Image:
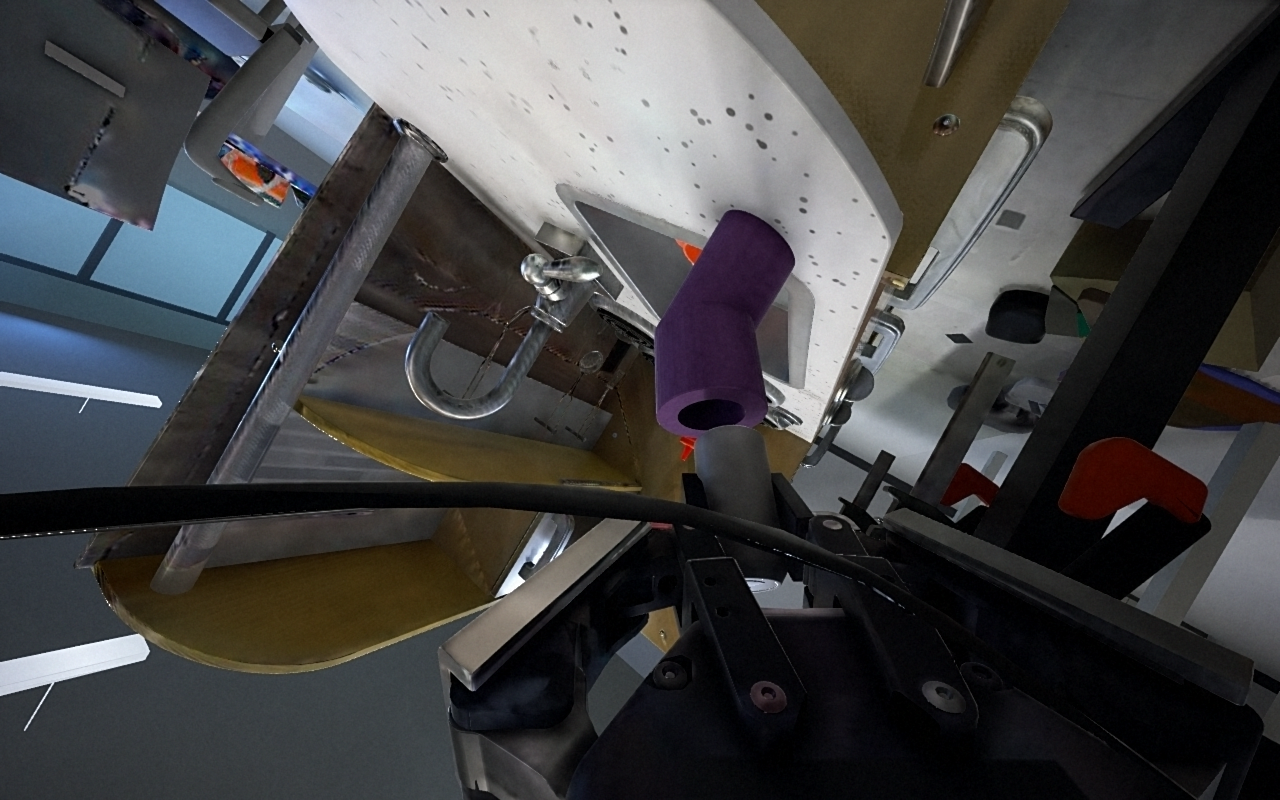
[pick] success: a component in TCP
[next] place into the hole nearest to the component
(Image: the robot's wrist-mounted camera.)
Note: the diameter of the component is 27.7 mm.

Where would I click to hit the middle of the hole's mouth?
(711, 415)

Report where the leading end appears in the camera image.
(728, 440)

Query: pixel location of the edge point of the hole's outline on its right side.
(745, 412)

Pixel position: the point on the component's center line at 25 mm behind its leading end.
(735, 500)

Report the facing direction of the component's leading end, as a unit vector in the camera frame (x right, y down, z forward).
[0.01, -0.81, 0.58]

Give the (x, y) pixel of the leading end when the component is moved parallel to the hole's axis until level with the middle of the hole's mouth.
(724, 410)

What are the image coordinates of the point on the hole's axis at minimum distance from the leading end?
(714, 445)

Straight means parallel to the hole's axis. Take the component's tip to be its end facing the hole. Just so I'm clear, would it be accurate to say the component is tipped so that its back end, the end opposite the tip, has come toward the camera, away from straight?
Yes

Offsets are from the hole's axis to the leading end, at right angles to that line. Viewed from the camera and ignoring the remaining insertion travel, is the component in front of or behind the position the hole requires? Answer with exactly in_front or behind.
in_front

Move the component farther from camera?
Yes

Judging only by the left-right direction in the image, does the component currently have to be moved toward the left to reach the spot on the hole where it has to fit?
Yes

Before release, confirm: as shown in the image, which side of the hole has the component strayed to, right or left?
Right
